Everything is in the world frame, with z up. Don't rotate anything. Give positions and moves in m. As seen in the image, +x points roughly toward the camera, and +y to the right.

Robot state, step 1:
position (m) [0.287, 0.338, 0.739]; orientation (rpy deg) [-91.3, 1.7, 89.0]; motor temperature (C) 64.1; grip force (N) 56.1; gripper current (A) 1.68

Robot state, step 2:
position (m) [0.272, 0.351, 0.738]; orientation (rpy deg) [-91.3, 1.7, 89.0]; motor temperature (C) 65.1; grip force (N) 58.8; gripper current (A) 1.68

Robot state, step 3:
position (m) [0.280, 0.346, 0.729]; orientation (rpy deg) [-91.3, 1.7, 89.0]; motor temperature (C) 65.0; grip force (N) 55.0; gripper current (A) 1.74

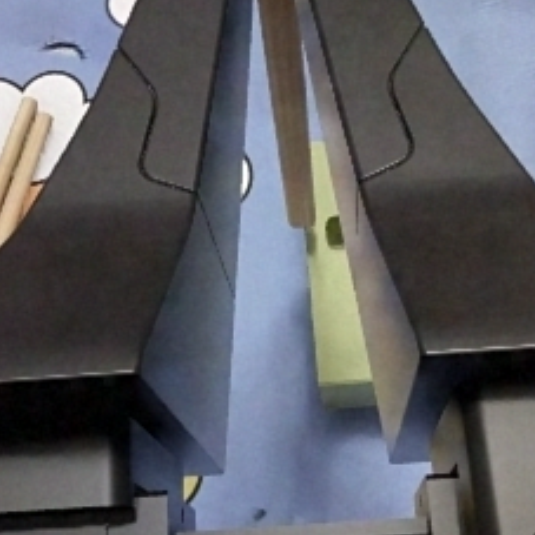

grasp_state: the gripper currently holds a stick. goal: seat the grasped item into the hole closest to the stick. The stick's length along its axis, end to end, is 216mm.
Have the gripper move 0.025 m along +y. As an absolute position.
[0.280, 0.371, 0.729]
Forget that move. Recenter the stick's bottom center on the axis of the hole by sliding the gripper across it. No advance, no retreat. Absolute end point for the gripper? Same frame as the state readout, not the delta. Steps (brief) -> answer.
Now at [0.280, 0.346, 0.729]
Move by [0.001, 0.009, 0.000]
x: 0.280 + 0.001 = 0.281
y: 0.346 + 0.009 = 0.355
z: 0.729 + 0.000 = 0.729
Answer: [0.281, 0.355, 0.729]
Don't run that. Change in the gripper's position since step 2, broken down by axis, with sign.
[0.008, -0.005, -0.009]
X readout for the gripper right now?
0.280
